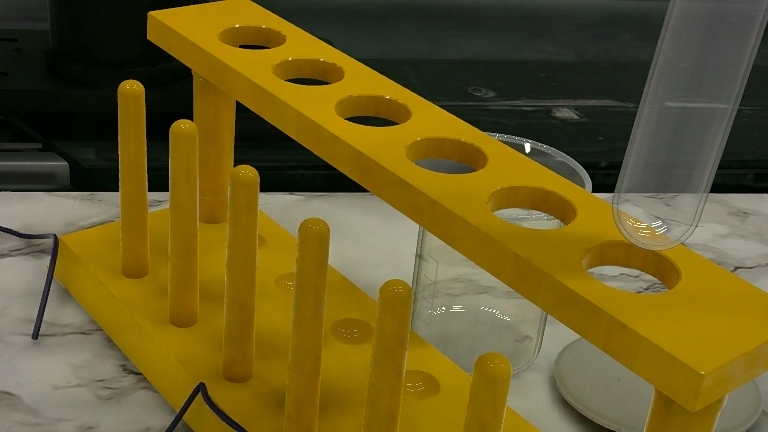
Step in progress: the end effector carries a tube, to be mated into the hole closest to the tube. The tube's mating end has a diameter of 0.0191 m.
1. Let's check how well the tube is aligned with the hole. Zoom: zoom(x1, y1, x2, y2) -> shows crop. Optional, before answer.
zoom(378, 20, 768, 410)
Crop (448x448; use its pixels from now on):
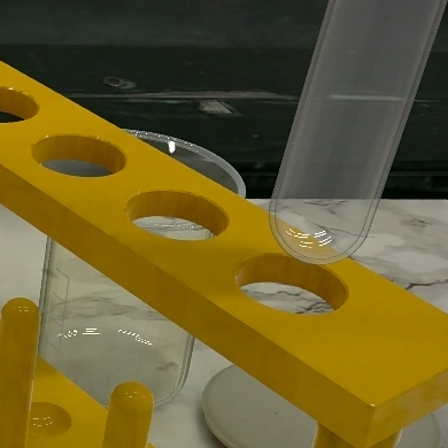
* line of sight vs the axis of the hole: 60°
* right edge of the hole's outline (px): (347, 296)
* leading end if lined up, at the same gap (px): (295, 262)
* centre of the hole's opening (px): (290, 282)
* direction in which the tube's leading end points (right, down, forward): [-0.16, 0.87, 0.47]
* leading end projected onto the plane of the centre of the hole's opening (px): (301, 277)
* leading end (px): (306, 257)
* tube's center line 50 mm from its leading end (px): (381, 18)
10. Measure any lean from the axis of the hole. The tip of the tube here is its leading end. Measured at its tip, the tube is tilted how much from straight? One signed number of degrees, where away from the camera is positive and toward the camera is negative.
-2°
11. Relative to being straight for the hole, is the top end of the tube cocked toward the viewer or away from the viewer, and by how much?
Away from the viewer, 2°
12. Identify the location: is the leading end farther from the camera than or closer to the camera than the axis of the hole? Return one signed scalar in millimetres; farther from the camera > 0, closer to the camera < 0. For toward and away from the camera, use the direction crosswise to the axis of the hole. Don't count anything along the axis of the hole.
3.0
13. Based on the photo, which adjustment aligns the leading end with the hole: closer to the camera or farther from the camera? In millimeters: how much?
closer, 3.0 mm
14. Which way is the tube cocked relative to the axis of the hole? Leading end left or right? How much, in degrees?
left, 3°
